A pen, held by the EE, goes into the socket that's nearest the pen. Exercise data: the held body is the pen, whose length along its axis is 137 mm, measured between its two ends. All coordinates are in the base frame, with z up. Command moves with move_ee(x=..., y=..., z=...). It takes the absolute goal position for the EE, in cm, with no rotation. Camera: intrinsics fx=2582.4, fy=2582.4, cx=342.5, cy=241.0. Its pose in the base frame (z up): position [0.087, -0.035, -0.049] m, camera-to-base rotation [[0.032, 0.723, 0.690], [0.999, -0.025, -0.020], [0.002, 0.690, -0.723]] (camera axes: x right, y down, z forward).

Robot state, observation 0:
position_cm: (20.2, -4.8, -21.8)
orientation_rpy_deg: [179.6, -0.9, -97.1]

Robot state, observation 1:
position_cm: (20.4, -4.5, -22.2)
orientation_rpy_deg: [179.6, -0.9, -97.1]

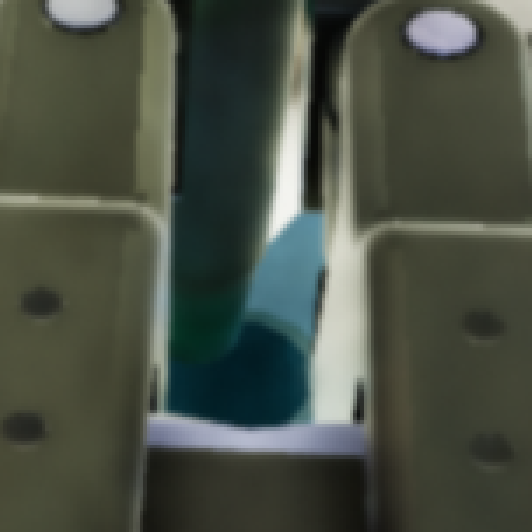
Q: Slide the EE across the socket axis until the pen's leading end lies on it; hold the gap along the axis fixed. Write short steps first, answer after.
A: Now at (20.4, -4.5, -22.2)
Move by (0.0, 0.3, 0.4)
x: 20.4 + 0.0 = 20.4
y: -4.5 + 0.3 = -4.2
z: -22.2 + 0.4 = -21.8
=> move_ee(x=20.4, y=-4.2, z=-21.8)

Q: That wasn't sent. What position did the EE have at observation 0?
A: (20.2, -4.8, -21.8)
